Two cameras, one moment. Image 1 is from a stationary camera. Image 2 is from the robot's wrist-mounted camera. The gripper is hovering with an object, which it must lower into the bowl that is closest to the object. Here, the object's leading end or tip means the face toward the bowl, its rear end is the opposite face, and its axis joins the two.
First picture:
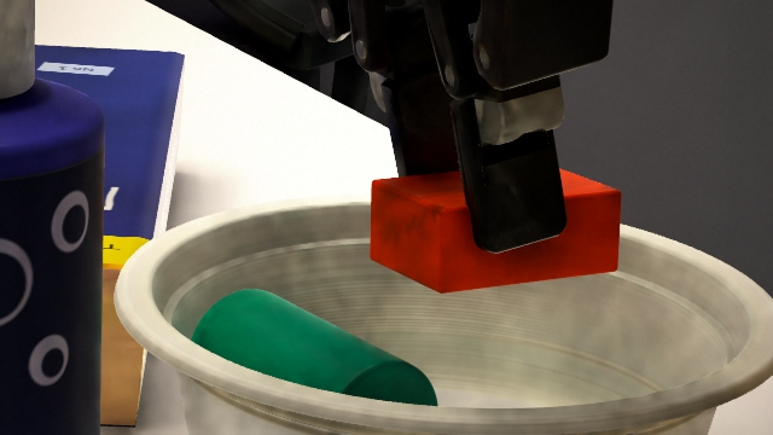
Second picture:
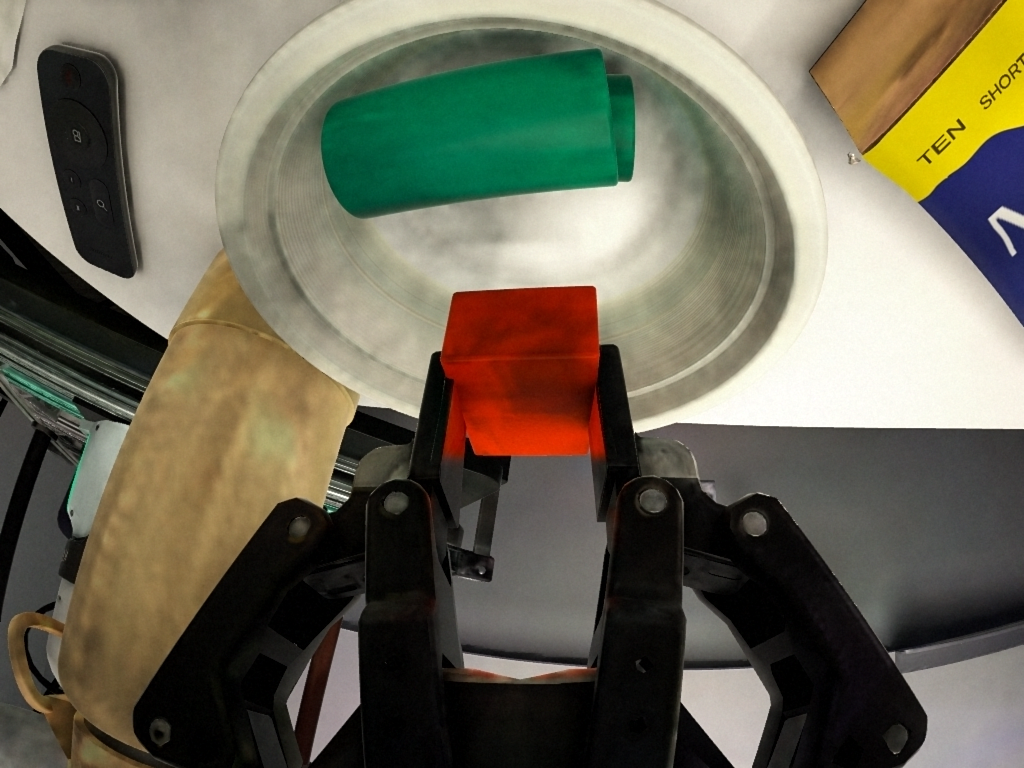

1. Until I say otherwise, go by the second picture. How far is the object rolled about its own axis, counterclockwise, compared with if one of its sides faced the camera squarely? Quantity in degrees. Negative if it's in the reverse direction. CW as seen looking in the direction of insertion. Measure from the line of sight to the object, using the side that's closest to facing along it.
+5
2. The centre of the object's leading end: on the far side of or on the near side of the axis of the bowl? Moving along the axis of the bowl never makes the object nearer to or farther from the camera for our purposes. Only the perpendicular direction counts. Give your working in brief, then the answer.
The second picture: leading end at (529, 349), bowl at (504, 303)
The first picture: leading end at (493, 266), bowl at (451, 294)
Let g be the gap along the axis, d the offset away from the second picture's camera, and s the offset to the right in the second picture
s ≈ 8.1 mm
In the second picture it looks 10.8 mm out along the axis: 0.76 g + 0.65 d - 0.03 s = 10.8
In the first picture it looks 9.4 mm across the axis (right is positive): 0.94 d - 0.34 s = 9.4
Solving: g = 3.5 mm, d = 12.9 mm
Final answer: Far side
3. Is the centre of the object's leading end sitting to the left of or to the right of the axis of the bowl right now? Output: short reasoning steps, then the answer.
Leading end at (529, 349), bowl at (504, 303)
Gap along the axis ≈ 3.4 mm
Pushed straight in, it lands at (530, 339)
Its miss has a component of 31.3 px right
Scale that way ≈ 3.88 px/mm
Offset = 31.3 / 3.88 = 8.1 mm
Final answer: Right
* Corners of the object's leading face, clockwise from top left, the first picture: (369, 260), (545, 239), (618, 272), (435, 296)
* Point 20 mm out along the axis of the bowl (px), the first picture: (456, 212)
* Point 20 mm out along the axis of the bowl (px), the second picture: (492, 370)
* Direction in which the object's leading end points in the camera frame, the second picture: [0.06, -0.84, 0.53]
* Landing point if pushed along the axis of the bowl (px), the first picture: (492, 280)
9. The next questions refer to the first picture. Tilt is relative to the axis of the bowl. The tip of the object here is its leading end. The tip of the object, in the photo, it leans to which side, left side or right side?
right
